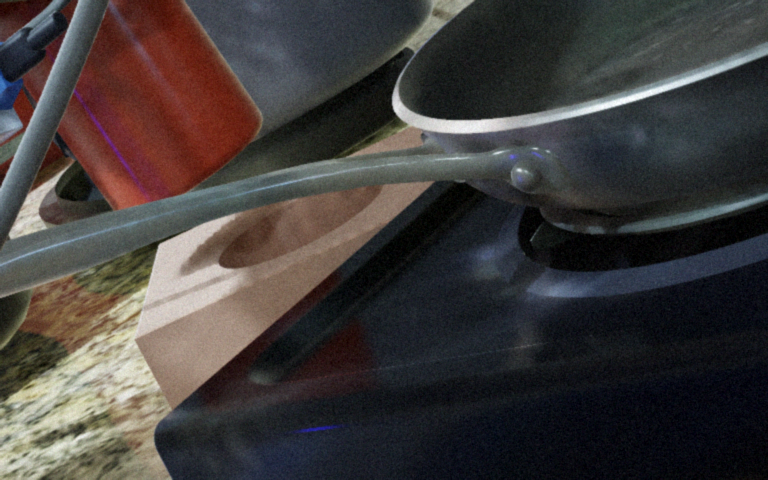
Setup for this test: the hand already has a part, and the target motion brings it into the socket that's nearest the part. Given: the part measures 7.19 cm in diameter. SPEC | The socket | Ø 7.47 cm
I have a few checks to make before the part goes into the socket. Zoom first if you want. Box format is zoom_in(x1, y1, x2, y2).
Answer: zoom_in(0, 0, 450, 450)
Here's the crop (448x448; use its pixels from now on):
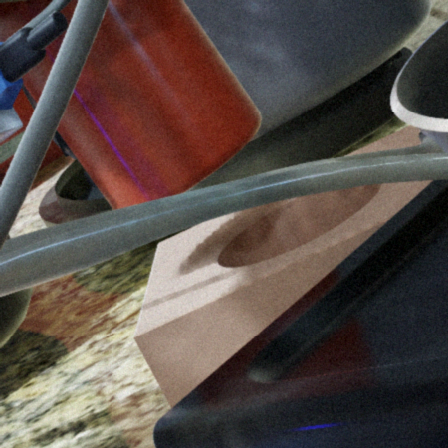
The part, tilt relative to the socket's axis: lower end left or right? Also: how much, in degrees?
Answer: right, 7 degrees
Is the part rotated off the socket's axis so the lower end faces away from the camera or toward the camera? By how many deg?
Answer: toward, 2 degrees
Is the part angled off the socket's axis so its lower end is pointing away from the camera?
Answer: no
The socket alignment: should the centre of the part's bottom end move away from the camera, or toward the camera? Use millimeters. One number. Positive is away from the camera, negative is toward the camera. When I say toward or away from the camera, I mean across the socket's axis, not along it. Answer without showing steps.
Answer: -10.5
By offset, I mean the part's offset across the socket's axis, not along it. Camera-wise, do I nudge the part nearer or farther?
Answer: nearer
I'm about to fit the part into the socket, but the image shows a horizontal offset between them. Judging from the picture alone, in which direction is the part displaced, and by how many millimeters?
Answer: Left, 29.0 mm.
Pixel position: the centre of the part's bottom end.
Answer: (193, 170)
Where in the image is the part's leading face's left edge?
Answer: (124, 217)
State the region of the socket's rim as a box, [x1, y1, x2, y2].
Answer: [217, 176, 381, 267]
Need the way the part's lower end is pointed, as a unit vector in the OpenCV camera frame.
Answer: [0.55, 0.80, 0.24]
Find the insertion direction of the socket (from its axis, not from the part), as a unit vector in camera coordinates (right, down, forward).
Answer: [0.43, 0.86, 0.26]
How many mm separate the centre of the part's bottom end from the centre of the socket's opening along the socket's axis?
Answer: 36.7 mm
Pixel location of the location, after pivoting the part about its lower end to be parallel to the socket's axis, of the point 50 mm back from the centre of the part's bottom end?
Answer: (137, 62)
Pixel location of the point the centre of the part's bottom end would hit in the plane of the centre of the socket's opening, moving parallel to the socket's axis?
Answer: (233, 247)
